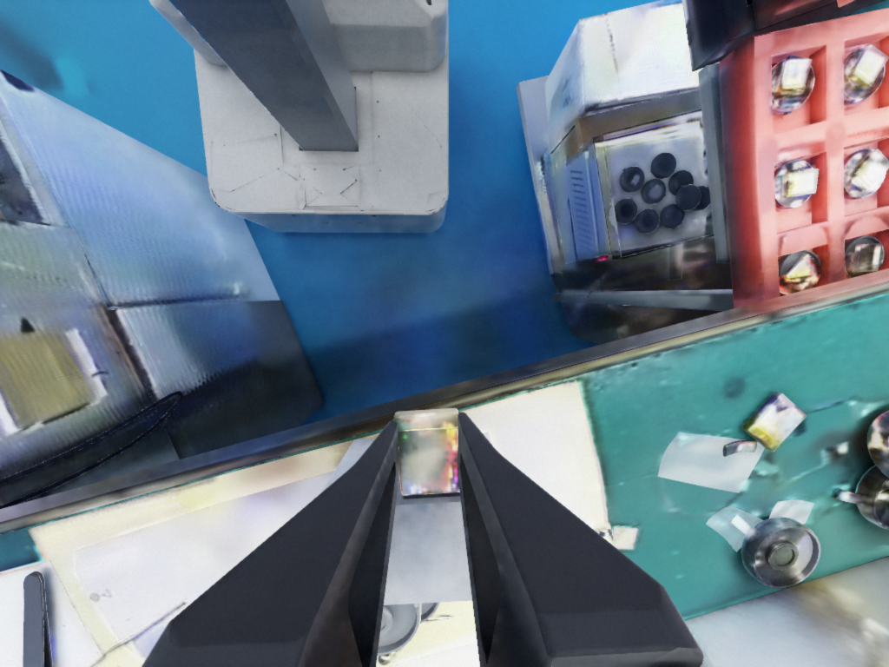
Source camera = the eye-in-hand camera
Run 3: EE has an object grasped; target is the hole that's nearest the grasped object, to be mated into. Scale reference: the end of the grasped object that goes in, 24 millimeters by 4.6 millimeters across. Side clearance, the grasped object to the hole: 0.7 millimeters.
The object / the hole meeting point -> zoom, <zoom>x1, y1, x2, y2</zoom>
<zoom>350, 370, 500, 520</zoom>
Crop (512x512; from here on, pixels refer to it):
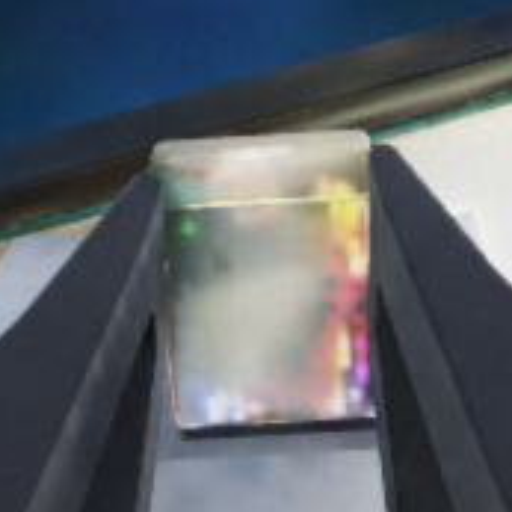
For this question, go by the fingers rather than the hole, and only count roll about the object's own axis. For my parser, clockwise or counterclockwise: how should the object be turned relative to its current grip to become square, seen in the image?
counterclockwise
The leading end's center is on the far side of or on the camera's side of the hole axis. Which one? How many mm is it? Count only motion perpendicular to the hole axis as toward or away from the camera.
camera's side, 2 mm
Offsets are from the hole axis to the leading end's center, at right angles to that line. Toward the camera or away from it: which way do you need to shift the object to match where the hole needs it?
Away
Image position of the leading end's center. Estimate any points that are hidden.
(280, 412)
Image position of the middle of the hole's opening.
(281, 417)
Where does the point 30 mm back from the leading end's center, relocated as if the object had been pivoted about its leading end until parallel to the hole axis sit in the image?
(261, 167)
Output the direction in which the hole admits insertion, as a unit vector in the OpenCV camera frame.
[0.06, 0.99, 0.14]
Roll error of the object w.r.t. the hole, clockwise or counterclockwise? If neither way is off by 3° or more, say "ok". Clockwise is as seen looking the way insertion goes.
ok
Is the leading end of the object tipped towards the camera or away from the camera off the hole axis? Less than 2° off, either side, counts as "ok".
ok
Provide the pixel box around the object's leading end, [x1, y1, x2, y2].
[174, 392, 384, 432]
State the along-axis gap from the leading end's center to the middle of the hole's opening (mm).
2 mm
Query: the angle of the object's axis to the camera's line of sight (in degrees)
52°
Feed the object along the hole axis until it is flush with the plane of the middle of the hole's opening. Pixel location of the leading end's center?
(281, 427)
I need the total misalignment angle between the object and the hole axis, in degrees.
1°
